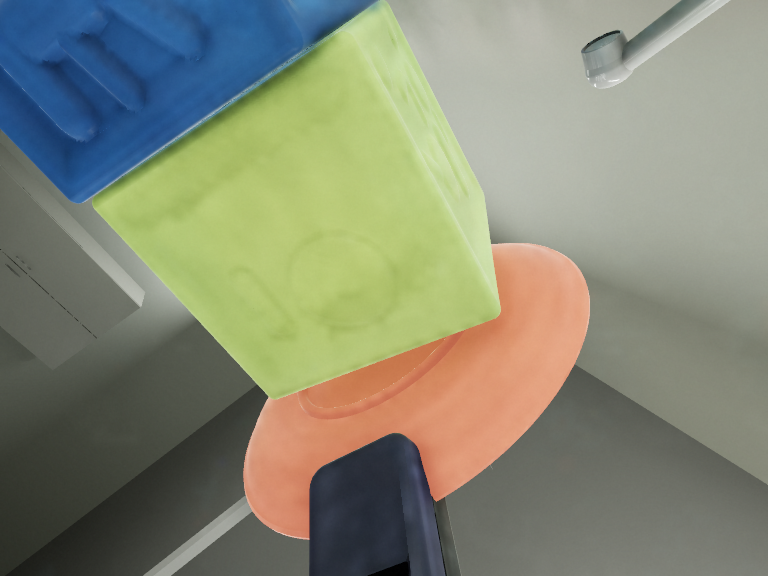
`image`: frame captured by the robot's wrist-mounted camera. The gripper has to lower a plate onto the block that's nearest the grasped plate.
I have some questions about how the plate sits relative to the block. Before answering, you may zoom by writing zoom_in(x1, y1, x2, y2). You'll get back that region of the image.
zoom_in(190, 80, 660, 550)
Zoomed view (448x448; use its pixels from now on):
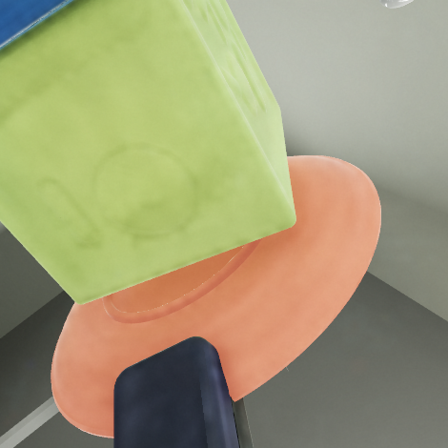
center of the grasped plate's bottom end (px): (181, 242)
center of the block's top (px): (190, 200)
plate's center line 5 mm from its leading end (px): (191, 255)
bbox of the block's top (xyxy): [77, 111, 301, 309]
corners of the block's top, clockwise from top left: (125, 184), (281, 111), (301, 228), (77, 309)
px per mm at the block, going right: 3.9
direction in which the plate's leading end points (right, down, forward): [-0.54, -0.77, -0.34]
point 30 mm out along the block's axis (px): (243, 279)
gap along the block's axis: 9.9 mm
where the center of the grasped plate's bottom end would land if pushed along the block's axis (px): (162, 215)
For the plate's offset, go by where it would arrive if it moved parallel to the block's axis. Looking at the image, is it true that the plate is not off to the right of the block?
Yes
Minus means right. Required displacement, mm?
-8.0 mm
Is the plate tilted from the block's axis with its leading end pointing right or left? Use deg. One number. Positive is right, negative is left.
-1
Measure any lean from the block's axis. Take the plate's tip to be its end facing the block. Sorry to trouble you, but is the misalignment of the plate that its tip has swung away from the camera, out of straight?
Yes
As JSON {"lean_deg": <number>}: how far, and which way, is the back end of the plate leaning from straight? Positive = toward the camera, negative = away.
{"lean_deg": 7}
